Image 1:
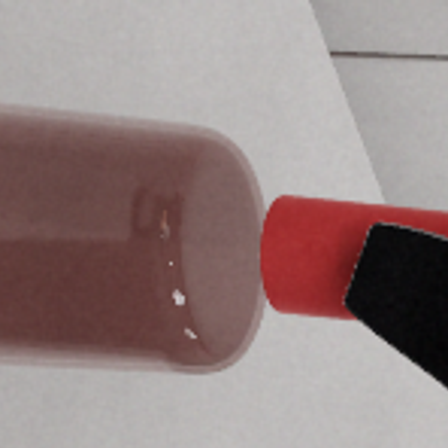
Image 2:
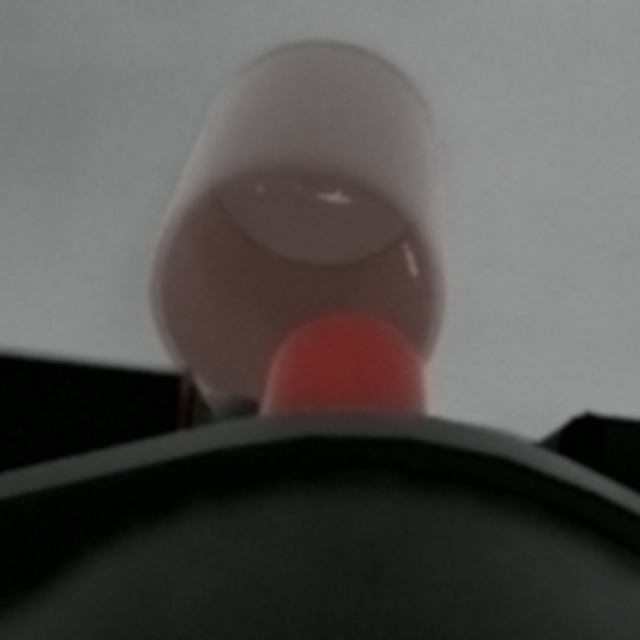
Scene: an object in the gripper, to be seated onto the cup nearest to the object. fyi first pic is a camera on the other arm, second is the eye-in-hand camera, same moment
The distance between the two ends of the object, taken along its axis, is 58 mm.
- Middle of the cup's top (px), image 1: [230, 255]
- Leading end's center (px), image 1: [281, 254]
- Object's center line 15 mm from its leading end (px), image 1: [342, 260]
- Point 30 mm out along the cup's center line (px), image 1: [347, 264]
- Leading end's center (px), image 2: [347, 382]
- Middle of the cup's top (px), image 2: [294, 317]
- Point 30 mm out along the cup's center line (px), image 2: [279, 402]
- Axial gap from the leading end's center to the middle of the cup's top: 17.6 mm
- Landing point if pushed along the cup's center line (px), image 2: [350, 334]
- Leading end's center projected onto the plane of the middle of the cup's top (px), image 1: [210, 248]

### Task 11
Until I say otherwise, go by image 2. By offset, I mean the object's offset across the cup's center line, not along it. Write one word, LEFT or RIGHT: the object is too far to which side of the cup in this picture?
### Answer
RIGHT

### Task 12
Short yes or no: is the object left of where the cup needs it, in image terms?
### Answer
No

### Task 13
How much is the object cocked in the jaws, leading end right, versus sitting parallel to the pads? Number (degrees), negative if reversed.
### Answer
0

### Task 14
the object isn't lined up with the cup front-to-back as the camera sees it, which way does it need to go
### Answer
forward, toward the camera

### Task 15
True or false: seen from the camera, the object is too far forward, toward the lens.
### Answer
False
